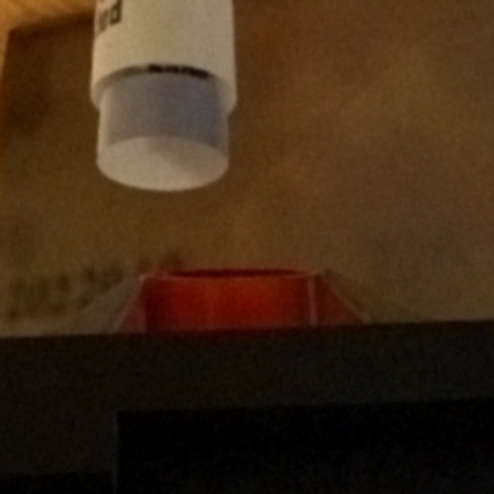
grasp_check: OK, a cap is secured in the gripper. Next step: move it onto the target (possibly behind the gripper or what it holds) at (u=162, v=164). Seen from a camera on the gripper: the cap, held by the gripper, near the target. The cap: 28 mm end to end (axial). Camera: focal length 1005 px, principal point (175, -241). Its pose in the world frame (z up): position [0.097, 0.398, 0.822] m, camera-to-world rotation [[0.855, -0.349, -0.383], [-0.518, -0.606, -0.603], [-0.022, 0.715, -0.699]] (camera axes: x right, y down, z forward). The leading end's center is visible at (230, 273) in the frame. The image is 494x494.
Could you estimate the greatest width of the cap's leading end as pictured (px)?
181
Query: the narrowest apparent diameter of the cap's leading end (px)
9
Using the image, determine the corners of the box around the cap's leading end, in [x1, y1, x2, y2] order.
[140, 268, 321, 278]
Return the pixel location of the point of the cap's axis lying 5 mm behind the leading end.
(231, 311)
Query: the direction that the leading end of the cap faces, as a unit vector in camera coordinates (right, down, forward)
[-0.01, -0.91, 0.41]
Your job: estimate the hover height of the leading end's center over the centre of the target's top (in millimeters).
18.7
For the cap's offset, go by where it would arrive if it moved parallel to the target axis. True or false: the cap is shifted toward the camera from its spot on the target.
True
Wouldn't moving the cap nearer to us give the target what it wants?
No
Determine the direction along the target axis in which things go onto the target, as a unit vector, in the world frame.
[0.00, 0.00, -1.00]
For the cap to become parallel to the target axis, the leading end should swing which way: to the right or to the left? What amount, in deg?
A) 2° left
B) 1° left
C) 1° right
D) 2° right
D
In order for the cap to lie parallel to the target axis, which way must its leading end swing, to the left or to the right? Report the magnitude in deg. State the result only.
2° right
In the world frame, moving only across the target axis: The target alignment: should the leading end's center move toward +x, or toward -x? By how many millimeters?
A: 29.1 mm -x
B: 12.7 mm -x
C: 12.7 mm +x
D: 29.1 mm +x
B
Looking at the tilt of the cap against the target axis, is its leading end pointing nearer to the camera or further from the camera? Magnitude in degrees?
20° nearer
